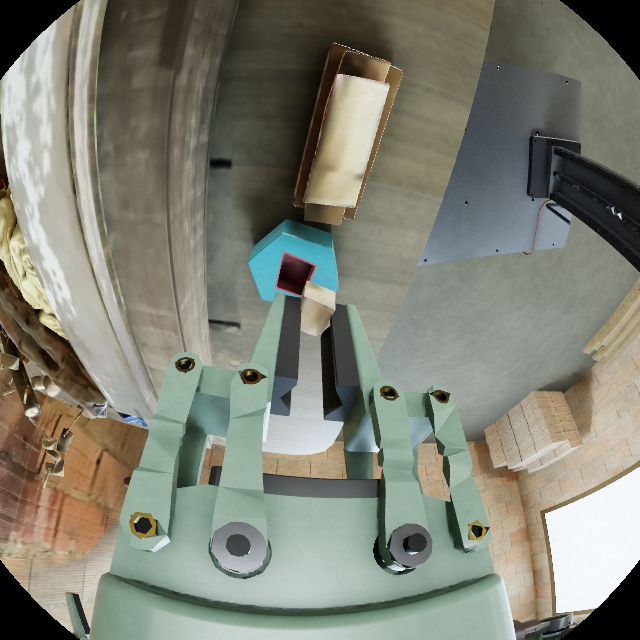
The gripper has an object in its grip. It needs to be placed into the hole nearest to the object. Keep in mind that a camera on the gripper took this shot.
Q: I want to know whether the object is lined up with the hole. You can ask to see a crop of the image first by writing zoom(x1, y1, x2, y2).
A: zoom(250, 220, 370, 340)
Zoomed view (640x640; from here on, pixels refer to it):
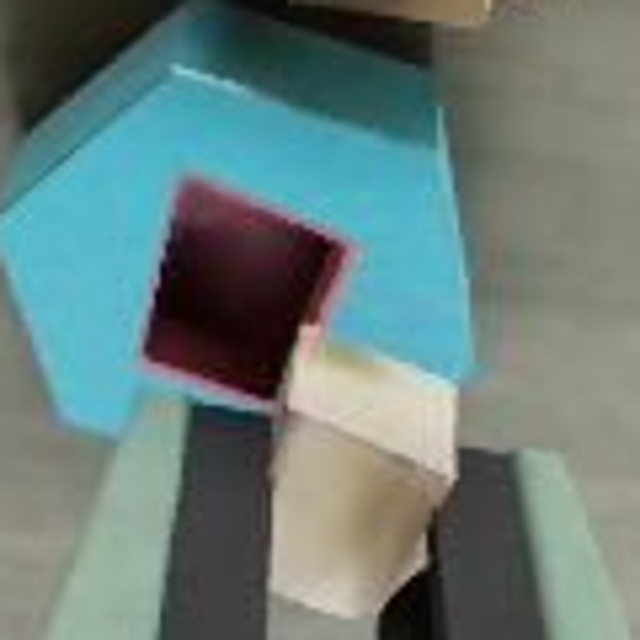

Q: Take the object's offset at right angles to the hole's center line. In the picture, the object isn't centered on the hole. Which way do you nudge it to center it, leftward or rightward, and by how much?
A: Leftward, 11 mm

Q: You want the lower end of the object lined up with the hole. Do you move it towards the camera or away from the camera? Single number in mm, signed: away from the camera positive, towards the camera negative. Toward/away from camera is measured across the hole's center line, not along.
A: -2
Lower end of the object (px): (342, 430)
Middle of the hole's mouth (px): (234, 297)
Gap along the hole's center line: 16 mm
